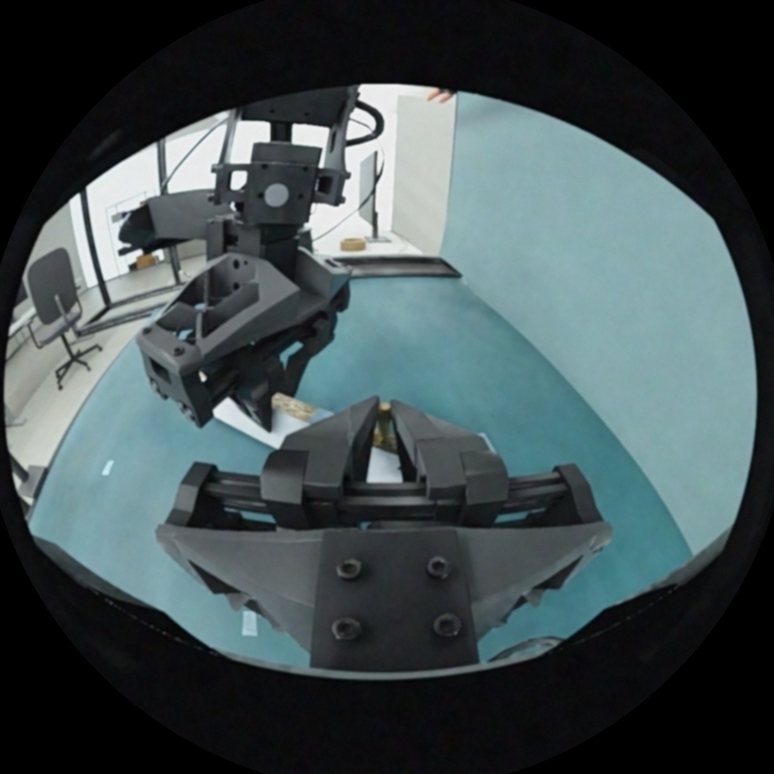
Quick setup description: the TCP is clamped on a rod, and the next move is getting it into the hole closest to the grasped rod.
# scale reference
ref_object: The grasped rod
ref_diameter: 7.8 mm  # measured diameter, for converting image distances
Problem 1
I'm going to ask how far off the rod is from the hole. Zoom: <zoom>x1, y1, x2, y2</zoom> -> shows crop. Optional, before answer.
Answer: <zoom>310, 370, 410, 470</zoom>
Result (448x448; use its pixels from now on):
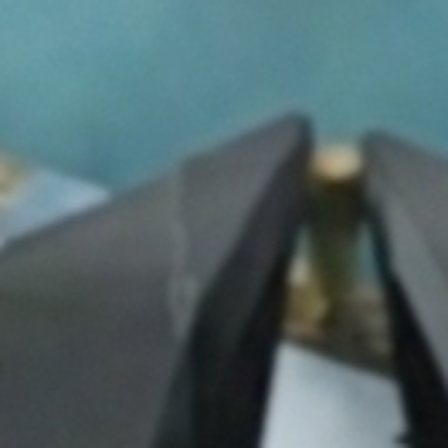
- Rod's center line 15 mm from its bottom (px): (334, 213)
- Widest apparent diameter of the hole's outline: 58 px
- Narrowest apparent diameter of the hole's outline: 44 px
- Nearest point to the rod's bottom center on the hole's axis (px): (297, 295)
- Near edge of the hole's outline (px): (296, 325)
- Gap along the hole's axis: 1.8 mm
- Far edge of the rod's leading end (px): (333, 268)
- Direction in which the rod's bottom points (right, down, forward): [-0.02, 0.77, 0.64]

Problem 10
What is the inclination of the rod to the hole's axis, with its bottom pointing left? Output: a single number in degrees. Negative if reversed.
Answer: -1

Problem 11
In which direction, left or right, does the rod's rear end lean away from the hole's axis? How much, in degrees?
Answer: 1° left
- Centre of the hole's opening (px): (297, 303)

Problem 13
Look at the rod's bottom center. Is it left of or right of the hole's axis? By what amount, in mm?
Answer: 4.8 mm right

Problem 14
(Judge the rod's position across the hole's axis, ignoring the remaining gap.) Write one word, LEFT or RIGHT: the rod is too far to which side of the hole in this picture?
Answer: RIGHT
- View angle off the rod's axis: 41°
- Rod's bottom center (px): (332, 287)

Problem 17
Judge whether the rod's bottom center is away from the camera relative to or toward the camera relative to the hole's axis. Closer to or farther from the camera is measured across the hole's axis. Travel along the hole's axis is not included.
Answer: Away
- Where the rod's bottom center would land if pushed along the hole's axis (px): (332, 295)
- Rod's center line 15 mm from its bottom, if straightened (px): (336, 213)
